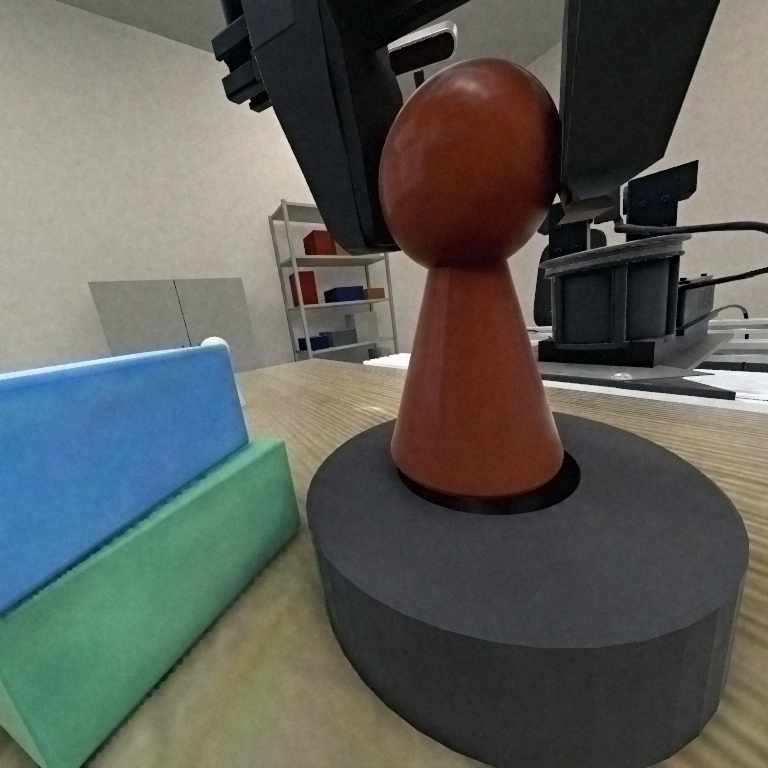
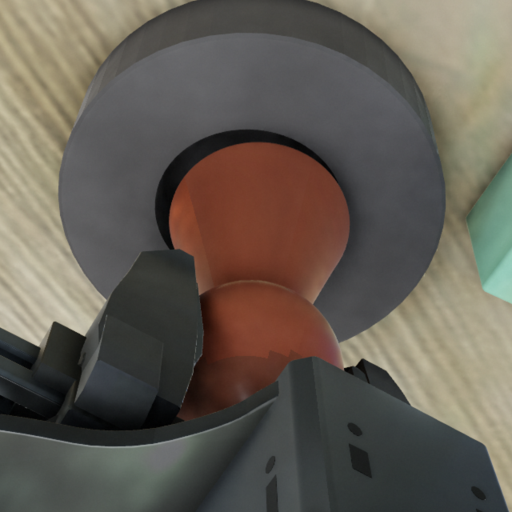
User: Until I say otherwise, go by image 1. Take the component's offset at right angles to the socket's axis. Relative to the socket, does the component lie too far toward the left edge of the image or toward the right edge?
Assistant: It lies too far toward the left edge.
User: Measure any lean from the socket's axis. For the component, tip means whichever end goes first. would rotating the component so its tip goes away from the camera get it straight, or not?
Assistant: no
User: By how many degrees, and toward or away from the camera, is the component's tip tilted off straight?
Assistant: 6 degrees, away from the camera.
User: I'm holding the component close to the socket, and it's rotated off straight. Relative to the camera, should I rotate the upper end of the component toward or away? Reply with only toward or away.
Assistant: away
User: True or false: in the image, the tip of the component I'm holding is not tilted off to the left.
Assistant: False
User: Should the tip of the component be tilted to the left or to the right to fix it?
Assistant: The tip should be tilted to the right.
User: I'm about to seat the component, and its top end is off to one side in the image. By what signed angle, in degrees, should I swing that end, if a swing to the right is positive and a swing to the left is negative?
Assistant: -2°
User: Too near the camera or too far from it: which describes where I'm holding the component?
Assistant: Too near the camera.
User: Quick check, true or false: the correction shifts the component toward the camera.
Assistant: False
